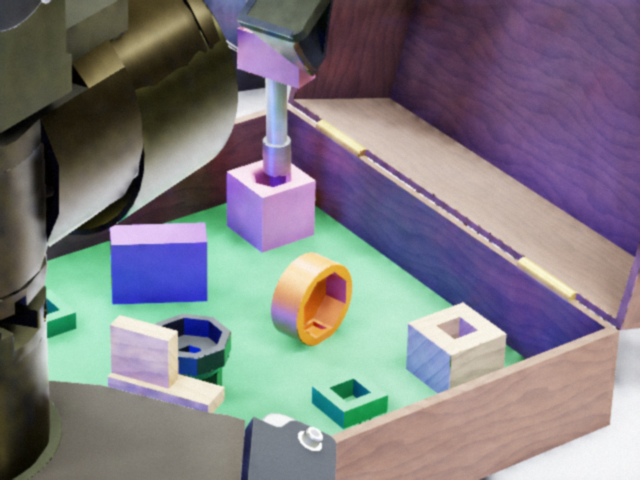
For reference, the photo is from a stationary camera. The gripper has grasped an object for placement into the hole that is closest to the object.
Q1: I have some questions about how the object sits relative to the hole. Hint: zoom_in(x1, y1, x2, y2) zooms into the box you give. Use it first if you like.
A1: zoom_in(210, 80, 340, 210)
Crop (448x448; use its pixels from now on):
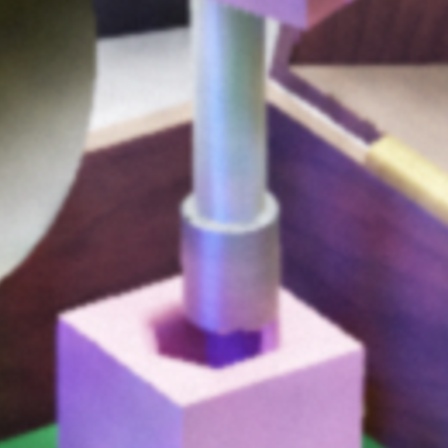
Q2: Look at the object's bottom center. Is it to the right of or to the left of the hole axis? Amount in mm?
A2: 2.4 mm right
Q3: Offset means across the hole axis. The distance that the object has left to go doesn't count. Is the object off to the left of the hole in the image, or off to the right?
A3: It's off to the right.
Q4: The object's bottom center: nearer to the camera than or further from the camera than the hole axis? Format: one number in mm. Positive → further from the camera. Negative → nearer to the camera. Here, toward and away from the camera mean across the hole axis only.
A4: 3.0
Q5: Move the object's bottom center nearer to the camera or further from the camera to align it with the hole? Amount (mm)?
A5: 3.0 mm nearer
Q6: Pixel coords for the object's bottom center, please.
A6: [231, 310]
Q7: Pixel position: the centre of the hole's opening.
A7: [210, 330]
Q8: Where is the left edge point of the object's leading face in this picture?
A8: [182, 310]
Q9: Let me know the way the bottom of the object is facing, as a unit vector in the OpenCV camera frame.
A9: [0.00, 0.85, 0.52]
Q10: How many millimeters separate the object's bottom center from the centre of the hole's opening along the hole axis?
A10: 1.0 mm
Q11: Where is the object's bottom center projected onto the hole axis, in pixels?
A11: [210, 322]
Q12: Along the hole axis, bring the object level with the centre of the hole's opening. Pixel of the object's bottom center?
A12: [231, 318]
